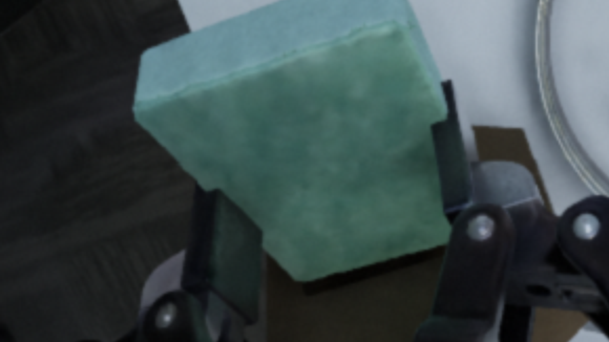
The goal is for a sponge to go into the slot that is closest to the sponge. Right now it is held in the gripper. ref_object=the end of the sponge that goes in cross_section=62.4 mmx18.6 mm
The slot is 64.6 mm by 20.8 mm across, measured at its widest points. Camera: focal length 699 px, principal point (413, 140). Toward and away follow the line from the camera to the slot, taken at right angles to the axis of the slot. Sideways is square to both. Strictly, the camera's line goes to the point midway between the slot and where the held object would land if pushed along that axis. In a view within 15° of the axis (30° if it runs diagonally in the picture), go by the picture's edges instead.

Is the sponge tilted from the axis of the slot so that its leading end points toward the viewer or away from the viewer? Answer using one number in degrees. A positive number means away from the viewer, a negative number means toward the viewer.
+2
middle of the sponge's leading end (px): (395, 235)
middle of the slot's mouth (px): (400, 239)
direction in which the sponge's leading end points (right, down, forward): [0.32, 0.59, 0.74]
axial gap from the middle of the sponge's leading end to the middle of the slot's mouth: 5 mm
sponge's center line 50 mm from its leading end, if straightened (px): (319, 129)
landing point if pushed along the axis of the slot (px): (401, 244)
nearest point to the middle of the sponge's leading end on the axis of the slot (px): (394, 230)
